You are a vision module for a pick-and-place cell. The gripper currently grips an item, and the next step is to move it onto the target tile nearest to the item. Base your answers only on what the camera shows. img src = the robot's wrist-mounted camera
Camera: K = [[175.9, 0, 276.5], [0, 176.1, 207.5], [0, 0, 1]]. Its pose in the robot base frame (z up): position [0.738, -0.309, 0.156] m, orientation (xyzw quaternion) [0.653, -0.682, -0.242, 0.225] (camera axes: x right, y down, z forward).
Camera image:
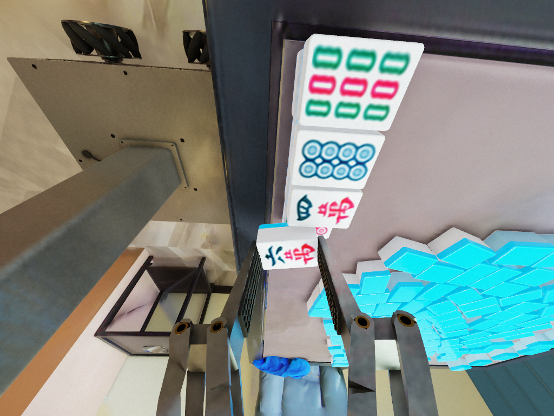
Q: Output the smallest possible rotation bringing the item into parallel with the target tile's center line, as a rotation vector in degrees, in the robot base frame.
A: [1, -4, 0]
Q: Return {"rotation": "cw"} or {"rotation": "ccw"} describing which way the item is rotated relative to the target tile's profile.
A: {"rotation": "ccw"}
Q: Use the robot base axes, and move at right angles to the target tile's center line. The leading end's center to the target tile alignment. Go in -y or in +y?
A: -y
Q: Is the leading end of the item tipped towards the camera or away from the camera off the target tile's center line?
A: Away
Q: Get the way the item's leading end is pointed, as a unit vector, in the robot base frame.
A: [-0.06, -0.01, -1.00]
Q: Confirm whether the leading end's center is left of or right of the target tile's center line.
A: Left
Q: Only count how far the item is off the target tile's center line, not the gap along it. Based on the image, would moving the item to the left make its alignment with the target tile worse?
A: Yes
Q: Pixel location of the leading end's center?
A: [287, 235]
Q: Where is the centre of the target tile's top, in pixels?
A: [308, 225]
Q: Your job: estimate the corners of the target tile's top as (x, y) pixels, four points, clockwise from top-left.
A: [285, 210], [338, 213], [328, 239], [281, 236]
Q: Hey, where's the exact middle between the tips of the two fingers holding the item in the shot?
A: [288, 247]
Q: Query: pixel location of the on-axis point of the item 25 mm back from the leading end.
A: [288, 255]
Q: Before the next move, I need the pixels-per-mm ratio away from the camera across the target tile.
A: 0.7
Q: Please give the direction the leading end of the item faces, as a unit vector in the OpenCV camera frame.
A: [0.02, -0.57, 0.82]
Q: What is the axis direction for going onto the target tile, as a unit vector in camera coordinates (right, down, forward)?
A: [0.01, -0.62, 0.78]
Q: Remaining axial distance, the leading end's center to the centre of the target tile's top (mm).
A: 10 mm
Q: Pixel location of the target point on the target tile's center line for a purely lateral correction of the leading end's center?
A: [309, 233]
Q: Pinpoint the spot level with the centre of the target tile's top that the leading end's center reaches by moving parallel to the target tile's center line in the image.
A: [287, 228]
